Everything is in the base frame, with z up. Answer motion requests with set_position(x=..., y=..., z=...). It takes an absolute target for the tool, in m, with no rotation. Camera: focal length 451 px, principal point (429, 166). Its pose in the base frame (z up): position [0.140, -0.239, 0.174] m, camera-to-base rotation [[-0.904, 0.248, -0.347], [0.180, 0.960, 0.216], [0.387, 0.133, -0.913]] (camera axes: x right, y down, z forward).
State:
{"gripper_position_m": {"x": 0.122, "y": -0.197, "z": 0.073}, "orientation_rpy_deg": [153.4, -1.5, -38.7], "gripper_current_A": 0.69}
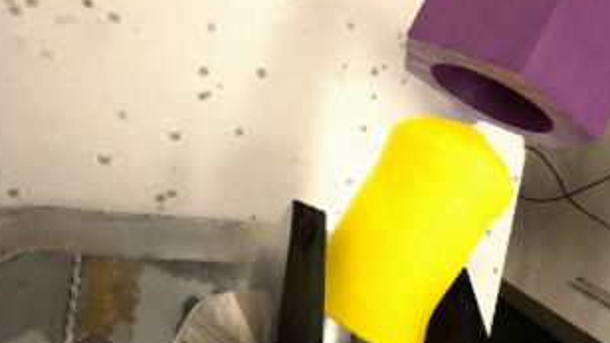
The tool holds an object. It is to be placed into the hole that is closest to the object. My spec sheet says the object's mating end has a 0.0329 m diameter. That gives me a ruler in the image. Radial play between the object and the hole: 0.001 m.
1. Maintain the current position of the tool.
set_position(x=0.122, y=-0.197, z=0.073)

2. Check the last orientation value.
[153.4, -1.5, -38.7]
